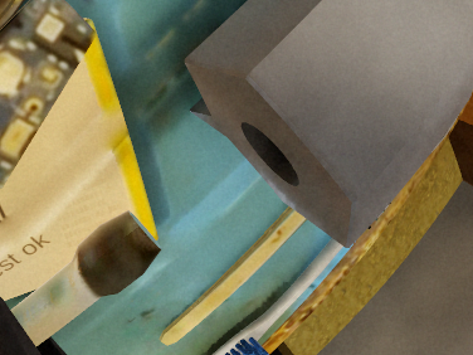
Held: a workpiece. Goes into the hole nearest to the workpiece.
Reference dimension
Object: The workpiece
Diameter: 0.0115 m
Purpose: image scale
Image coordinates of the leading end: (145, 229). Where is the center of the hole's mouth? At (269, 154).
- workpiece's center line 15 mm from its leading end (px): (79, 284)
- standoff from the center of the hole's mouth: 25.5 mm
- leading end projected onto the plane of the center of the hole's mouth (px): (253, 130)
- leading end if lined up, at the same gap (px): (164, 250)
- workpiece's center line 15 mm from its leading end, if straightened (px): (79, 283)
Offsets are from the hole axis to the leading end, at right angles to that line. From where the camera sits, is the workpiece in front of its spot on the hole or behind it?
in front
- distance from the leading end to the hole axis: 5.9 mm
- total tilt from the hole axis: 1°
